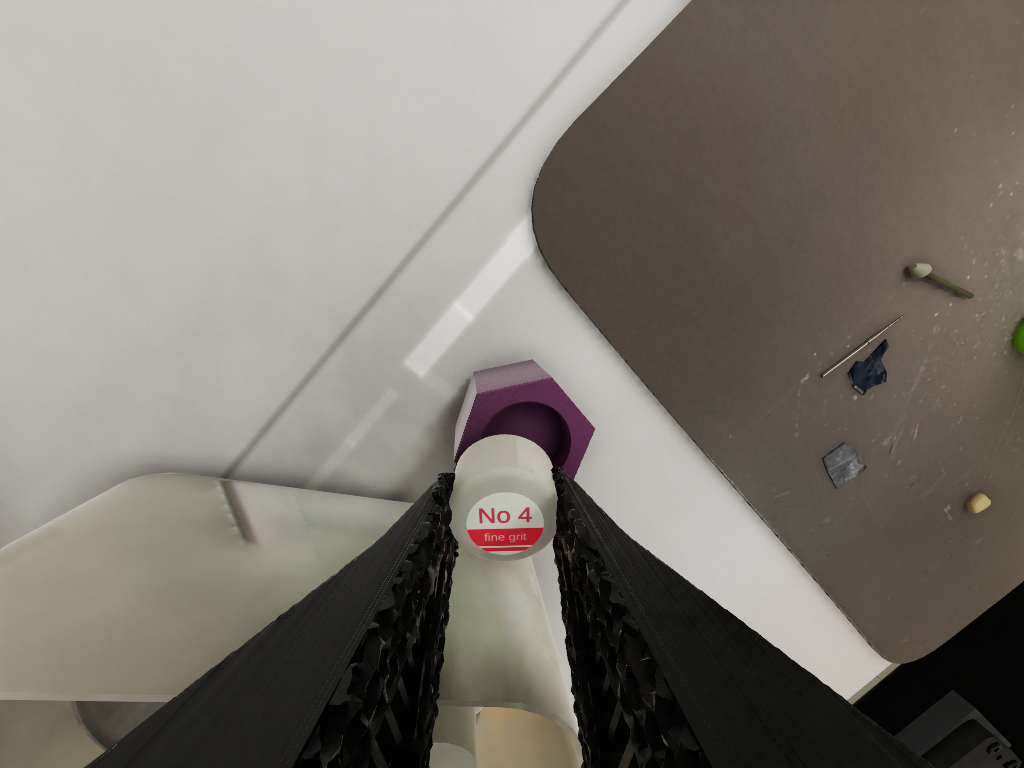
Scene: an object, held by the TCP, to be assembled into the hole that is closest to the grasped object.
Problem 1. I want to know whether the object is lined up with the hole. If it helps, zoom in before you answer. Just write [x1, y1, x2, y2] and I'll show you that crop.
[410, 350, 640, 580]
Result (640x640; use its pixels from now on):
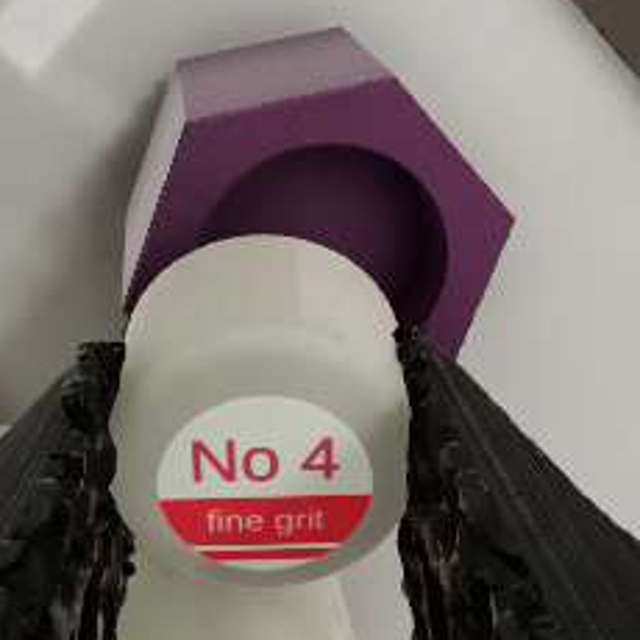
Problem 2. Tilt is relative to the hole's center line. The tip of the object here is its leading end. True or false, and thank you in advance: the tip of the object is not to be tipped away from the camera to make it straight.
False
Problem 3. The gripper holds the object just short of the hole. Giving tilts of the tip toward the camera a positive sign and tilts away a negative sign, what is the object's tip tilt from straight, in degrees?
+3°
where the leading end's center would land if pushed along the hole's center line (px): (249,297)
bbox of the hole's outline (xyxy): [194, 143, 447, 381]
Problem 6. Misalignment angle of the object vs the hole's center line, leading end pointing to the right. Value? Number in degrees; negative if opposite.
8
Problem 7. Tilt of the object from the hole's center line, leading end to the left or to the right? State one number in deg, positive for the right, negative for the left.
8
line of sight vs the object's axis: 35°
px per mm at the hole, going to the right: 8.0
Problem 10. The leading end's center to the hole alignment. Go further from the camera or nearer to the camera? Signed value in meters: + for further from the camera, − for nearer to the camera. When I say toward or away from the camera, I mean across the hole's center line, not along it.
-0.0009
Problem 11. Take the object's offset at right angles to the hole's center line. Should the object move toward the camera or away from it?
toward
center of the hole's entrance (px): (323,266)
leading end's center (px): (263,356)
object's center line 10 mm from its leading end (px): (263,416)
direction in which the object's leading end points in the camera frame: [-0.02, -0.33, 0.94]
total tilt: 8°
